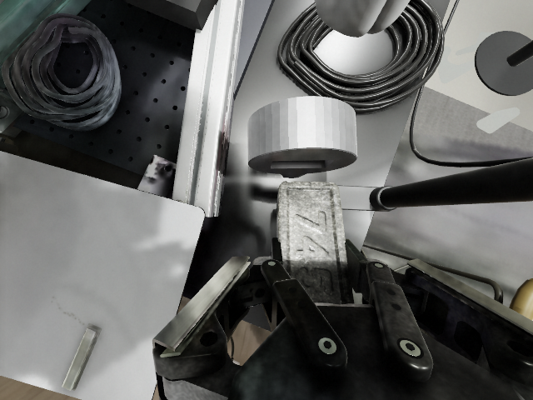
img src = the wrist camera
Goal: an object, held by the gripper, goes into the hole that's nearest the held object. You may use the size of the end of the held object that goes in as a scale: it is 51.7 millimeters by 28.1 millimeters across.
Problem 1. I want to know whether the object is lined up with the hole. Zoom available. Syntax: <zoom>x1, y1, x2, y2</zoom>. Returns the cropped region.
<zoom>150, 120, 390, 360</zoom>
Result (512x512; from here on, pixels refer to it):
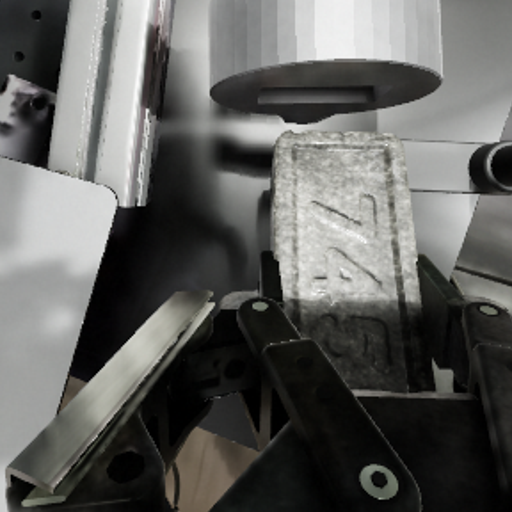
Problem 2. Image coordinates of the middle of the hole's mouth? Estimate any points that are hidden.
(321, 95)
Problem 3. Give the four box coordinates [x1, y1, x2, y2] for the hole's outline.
[257, 85, 396, 103]
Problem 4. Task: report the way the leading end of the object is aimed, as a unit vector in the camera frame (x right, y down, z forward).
[0.02, -0.91, 0.42]
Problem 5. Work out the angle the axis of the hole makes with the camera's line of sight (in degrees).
77°
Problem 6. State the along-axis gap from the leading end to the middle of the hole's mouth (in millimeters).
20 mm
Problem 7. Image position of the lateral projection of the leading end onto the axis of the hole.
(322, 142)
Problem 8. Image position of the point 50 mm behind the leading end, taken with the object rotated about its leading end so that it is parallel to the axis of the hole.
(335, 264)
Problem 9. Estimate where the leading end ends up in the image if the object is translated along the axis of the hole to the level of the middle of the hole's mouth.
(330, 98)
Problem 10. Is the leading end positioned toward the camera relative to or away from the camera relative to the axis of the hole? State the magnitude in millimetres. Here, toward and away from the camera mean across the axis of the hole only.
Hard to tell from this view: somewhere between 4 mm away and 18 mm away. A closer look or another angle would help.
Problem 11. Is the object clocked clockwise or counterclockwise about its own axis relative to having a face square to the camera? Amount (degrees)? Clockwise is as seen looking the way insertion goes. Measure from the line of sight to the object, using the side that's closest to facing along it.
clockwise, 10°
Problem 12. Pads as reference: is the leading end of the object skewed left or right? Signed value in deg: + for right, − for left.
0
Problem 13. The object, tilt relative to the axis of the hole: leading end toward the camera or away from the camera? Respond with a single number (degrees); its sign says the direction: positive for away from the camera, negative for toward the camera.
21
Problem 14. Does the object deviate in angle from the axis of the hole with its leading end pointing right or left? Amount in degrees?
left, 2°
